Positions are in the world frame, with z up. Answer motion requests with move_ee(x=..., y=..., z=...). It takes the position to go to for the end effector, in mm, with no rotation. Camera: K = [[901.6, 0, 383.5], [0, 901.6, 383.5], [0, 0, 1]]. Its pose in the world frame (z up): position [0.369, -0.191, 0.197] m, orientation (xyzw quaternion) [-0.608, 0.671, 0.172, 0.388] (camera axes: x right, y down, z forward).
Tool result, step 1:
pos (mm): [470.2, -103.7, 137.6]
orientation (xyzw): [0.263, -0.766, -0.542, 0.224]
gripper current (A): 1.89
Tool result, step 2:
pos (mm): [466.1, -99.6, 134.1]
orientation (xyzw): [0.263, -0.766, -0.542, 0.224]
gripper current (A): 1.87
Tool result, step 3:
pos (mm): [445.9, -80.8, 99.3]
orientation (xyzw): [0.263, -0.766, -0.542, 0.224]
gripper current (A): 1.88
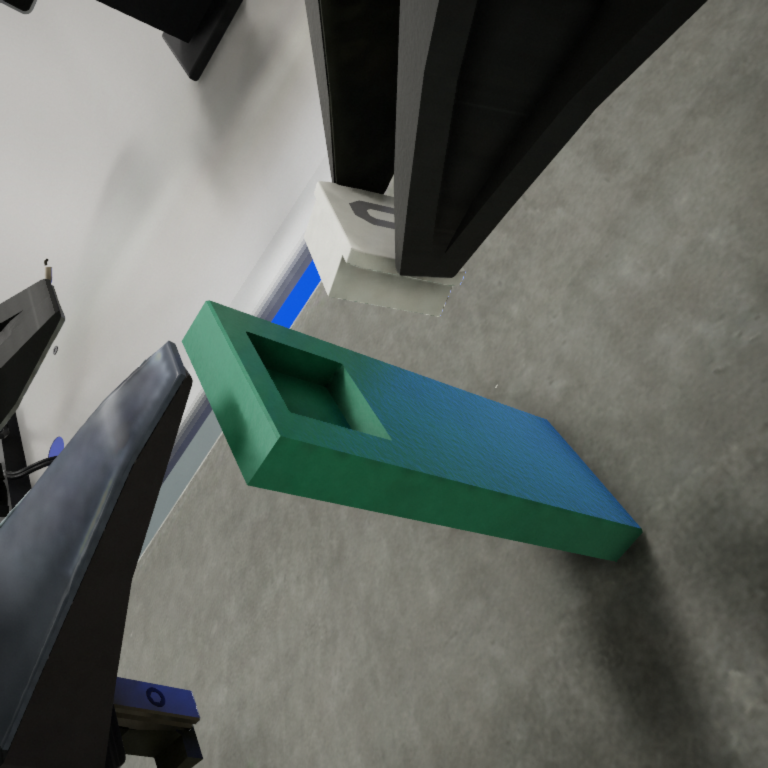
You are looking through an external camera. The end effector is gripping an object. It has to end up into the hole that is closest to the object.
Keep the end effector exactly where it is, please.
move_ee(x=445.9, y=-80.8, z=99.3)
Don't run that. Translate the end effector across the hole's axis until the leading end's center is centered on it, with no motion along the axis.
move_ee(x=444.8, y=-81.7, z=96.0)
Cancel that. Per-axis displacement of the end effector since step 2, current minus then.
[-20.2, 18.8, -34.8]
